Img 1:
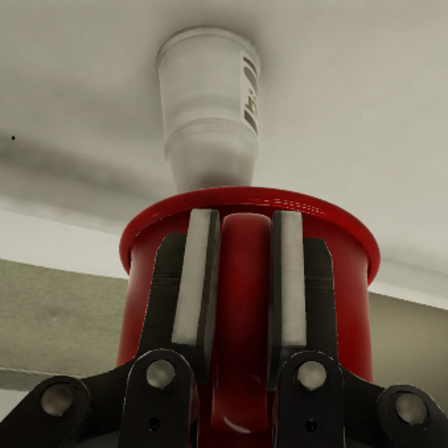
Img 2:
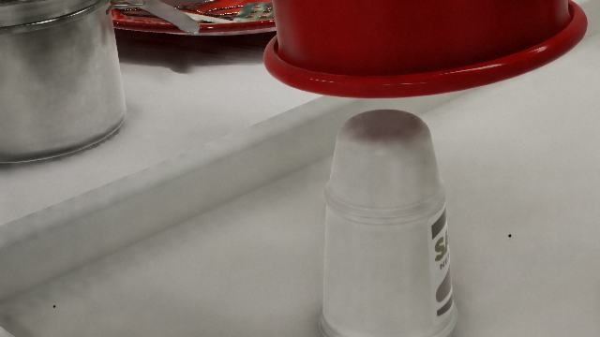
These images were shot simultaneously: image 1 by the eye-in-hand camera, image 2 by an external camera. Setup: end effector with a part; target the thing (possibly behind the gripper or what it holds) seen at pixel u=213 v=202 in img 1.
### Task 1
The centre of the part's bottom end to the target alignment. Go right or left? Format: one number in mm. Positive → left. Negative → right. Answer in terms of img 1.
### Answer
12.3

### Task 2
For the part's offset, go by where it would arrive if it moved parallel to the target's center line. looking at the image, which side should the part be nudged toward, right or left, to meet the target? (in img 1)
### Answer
left

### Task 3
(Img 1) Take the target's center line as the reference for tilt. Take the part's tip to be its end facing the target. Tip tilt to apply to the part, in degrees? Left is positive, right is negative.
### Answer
+5°

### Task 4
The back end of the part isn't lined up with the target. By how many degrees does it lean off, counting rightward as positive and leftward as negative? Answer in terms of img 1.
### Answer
-5°

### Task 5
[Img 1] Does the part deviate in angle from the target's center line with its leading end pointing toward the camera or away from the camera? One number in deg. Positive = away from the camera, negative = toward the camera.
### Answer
1

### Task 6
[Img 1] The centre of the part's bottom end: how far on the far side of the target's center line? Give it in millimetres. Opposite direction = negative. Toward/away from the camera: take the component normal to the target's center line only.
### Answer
-0.3
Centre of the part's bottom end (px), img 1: (249, 256)
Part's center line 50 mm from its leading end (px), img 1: (243, 393)
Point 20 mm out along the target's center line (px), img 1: (215, 248)
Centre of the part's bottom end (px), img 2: (422, 46)
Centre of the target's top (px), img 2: (383, 121)
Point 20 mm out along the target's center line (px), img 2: (381, 58)
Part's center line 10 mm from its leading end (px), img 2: (419, 12)
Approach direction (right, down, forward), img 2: [0.06, 0.90, 0.43]
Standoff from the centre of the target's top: 24.1 mm
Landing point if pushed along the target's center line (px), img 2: (423, 122)
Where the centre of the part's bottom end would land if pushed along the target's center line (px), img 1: (246, 200)
